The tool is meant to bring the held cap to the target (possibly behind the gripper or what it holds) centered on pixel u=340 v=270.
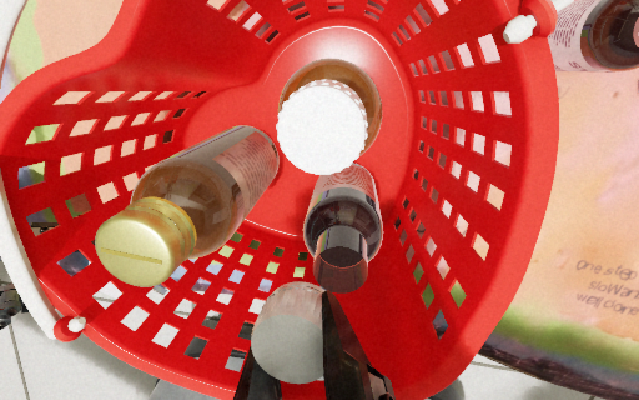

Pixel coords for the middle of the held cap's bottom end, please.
x=303, y=313

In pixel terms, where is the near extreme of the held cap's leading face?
x=307, y=281

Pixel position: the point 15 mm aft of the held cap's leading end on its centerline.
x=295, y=339

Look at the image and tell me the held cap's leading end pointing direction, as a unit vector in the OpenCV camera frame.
[0.16, -0.30, 0.94]

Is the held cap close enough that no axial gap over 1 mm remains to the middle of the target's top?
no

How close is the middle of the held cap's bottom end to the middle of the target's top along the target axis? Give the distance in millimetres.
14.2 mm

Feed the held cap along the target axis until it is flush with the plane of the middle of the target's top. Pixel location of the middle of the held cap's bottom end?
x=307, y=292

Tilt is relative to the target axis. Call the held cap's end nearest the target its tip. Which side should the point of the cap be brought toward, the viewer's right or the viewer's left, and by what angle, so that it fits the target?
The viewer's left, 4°

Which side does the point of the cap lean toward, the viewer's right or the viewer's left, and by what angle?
The viewer's right, 4°

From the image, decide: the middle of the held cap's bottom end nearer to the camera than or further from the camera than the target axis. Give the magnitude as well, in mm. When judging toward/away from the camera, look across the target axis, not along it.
14.3 mm further

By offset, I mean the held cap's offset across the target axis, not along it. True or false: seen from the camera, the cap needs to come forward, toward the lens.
True

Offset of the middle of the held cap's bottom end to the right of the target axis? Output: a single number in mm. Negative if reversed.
-13.4

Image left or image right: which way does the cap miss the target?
Image left

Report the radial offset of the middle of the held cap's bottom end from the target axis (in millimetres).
19.6
